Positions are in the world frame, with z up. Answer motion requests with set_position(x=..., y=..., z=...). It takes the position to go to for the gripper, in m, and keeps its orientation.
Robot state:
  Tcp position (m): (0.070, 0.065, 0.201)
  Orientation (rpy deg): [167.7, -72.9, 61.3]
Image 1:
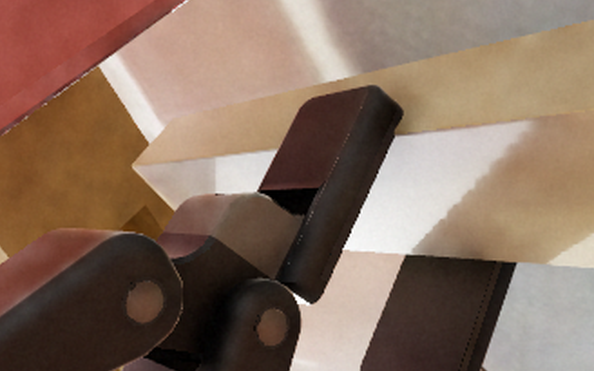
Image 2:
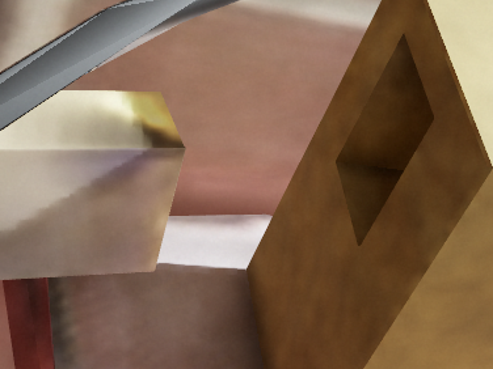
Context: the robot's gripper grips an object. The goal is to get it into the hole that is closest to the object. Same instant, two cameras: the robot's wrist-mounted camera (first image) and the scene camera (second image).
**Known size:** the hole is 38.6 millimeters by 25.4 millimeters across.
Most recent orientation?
[167.7, -72.9, 61.3]
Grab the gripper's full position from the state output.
(0.070, 0.065, 0.201)
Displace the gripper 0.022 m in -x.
set_position(x=0.048, y=0.065, z=0.201)
